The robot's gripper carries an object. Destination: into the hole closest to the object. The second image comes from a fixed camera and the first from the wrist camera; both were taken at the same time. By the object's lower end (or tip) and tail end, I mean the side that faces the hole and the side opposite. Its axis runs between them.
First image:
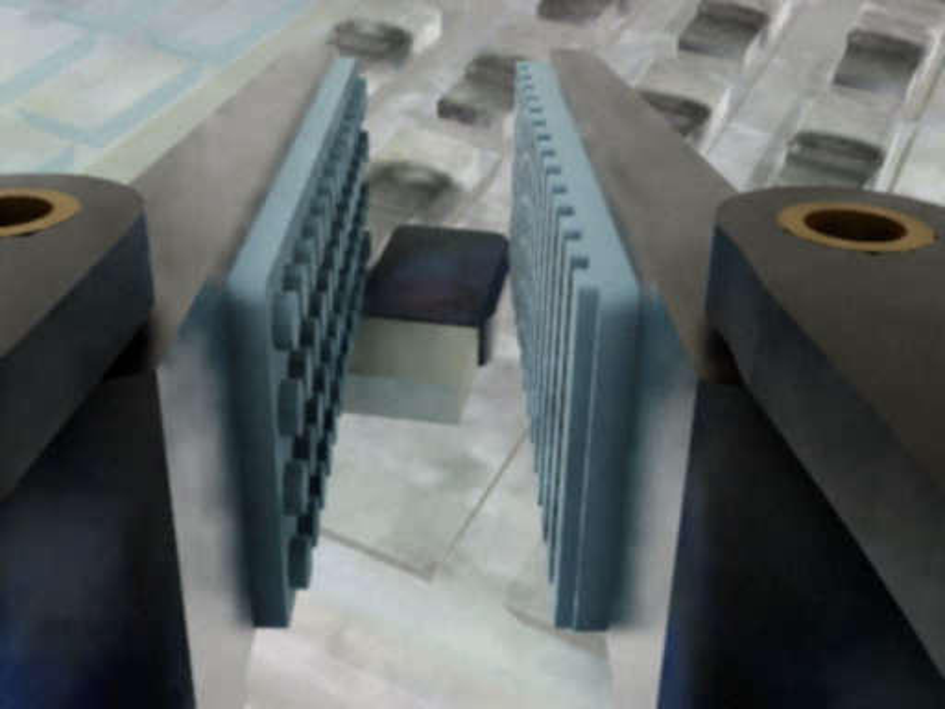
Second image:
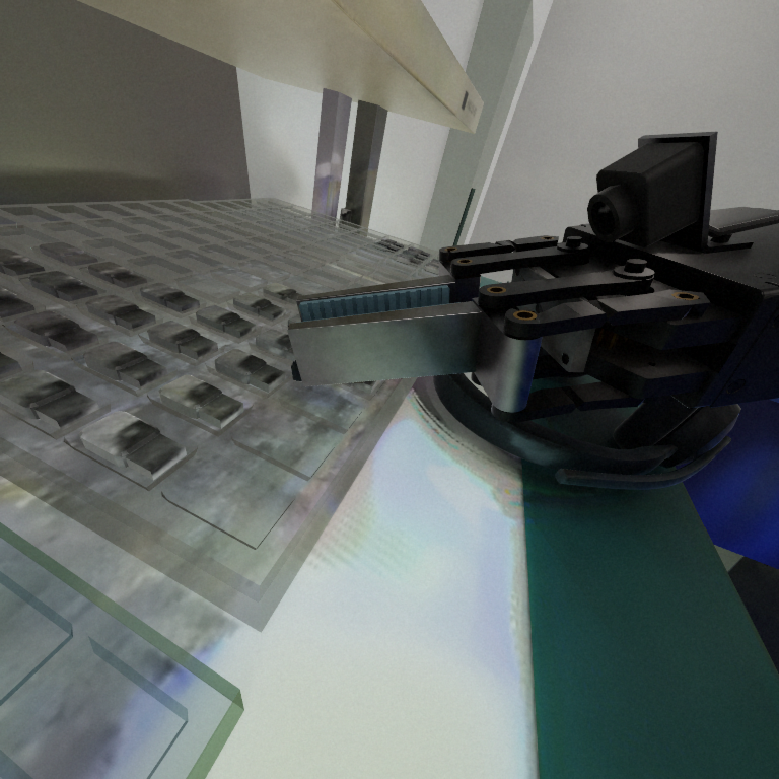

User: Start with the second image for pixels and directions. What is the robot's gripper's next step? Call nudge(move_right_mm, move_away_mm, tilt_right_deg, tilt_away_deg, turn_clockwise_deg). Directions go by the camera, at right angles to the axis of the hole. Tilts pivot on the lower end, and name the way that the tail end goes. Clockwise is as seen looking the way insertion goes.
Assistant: nudge(-1.7, -0.4, 10, -1, 17)
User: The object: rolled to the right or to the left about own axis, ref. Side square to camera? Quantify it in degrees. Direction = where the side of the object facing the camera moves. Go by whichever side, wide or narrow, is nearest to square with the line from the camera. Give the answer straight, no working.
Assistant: Left, 15 degrees
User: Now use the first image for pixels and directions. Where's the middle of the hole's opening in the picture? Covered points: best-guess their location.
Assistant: (429, 428)
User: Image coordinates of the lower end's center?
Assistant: (427, 348)
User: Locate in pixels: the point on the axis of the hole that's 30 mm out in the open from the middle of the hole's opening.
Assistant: (419, 210)
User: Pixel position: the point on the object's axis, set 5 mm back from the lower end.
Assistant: (427, 306)
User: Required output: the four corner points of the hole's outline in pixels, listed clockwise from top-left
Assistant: (428, 314), (570, 361), (432, 573), (270, 503)
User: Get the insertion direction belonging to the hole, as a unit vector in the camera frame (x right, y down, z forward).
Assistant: [0.01, 0.73, 0.68]
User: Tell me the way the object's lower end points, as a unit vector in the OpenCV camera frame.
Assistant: [-0.01, 0.84, 0.54]
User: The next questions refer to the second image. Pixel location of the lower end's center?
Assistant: (330, 375)
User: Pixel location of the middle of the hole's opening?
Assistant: (323, 400)
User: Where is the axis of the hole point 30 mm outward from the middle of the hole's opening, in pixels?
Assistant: (331, 341)
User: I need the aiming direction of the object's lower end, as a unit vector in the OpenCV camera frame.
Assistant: [-0.05, 0.80, 0.60]
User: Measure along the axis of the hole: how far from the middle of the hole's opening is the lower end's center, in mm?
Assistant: 14 mm
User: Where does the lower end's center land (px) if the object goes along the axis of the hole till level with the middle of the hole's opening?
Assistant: (327, 400)
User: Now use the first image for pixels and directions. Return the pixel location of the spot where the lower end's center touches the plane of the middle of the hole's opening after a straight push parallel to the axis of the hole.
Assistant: (432, 439)
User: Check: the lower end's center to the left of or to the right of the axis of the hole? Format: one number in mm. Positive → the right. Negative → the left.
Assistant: 0
